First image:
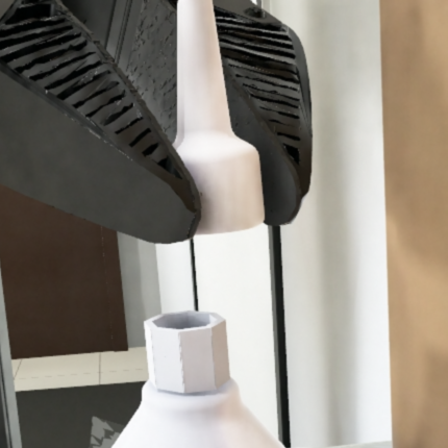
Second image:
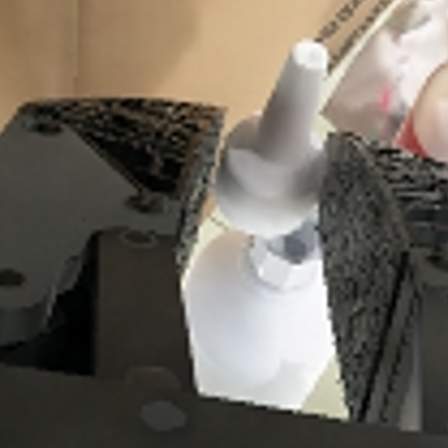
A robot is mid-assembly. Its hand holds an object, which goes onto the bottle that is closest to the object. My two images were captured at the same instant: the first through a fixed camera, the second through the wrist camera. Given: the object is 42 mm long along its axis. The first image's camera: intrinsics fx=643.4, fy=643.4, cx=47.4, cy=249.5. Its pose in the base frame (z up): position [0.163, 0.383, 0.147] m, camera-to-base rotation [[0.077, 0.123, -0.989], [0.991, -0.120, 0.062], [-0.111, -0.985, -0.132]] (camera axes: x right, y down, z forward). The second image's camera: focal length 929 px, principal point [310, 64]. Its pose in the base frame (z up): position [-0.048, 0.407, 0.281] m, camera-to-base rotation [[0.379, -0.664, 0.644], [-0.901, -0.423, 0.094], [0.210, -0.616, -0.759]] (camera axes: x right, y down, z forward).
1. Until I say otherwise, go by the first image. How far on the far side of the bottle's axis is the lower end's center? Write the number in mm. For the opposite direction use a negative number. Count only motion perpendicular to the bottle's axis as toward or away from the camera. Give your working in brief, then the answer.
The first image: lower end at [210, 228], bottle at [183, 320]
The second image: lower end at [263, 193], bottle at [294, 232]
Let g be the gap along the axis, d the offset away from the first image's camera, and s the offset to the right in the first image
s ≈ 6.3 mm
In the first image it looks 17.0 mm out along the axis: 0.97 g + 0.26 d - 0.01 s = 17.0
In the second image it looks 4.4 mm out along the axis: 0.51 g - 0.81 d + 0.3 s = 4.4
Solving: g = 15.8 mm, d = 6.8 mm
Answer: 6.8

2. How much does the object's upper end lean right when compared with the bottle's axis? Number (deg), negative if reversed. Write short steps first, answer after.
Lower end at [210, 228]
30 mm back along its center line: [199, 65]
If it were straight, that would be at [198, 66]
The difference has a component of 0.8 px right
At about 5.65 px/mm, that's 0.8 / 5.65 = 0.1 mm
Its upper end leans asin(0.1 / 30) = 0° that way
Answer: 0
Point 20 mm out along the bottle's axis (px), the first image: [174, 212]
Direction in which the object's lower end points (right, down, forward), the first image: [0.11, 0.98, 0.14]
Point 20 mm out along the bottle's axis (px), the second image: [315, 181]
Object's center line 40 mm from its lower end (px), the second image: [307, 61]
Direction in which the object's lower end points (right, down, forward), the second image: [-0.21, 0.62, 0.75]
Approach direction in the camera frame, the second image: [-0.21, 0.62, 0.76]
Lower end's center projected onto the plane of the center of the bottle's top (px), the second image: [249, 233]
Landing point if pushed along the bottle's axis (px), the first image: [217, 309]

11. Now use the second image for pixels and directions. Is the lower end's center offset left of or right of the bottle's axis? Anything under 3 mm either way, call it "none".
Left

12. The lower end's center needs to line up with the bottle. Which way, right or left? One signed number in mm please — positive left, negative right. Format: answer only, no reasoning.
-8.4
